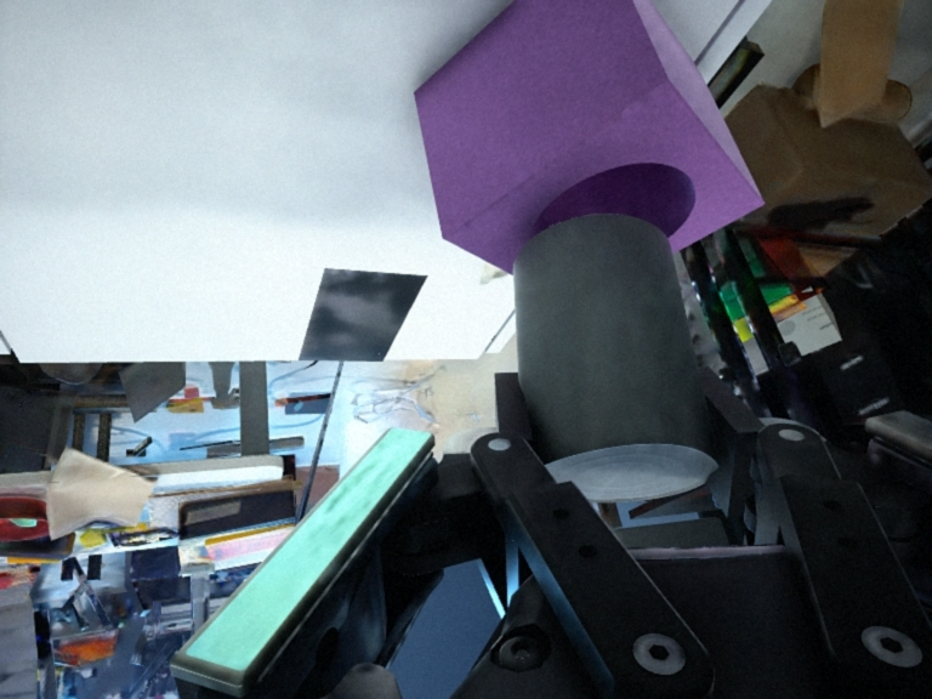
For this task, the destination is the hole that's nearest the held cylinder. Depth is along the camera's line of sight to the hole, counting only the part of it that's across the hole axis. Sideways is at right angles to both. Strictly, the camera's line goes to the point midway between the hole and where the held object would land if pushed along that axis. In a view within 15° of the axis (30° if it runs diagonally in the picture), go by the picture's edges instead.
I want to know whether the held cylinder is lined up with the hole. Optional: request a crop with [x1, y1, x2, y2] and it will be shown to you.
[330, 80, 850, 600]
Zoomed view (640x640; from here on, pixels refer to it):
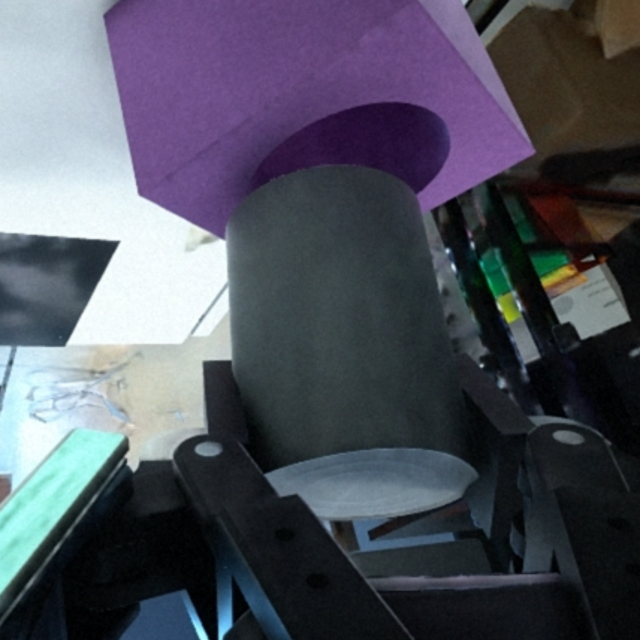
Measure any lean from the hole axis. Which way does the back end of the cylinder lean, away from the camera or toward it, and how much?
Toward the camera, 6 degrees.
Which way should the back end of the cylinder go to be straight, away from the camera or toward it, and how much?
Away from the camera, 6 degrees.
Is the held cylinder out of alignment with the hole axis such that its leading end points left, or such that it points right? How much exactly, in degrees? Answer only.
7° right
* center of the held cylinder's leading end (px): [320, 226]
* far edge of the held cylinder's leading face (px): [338, 276]
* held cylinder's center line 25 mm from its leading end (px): [334, 320]
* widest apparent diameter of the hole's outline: 212 px
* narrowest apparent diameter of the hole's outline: 113 px
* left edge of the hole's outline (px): [250, 211]
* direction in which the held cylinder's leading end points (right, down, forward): [-0.02, -0.87, 0.50]
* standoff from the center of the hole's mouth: 1.15 cm
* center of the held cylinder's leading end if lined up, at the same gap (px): [361, 215]
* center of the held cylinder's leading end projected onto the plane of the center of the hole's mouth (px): [308, 186]
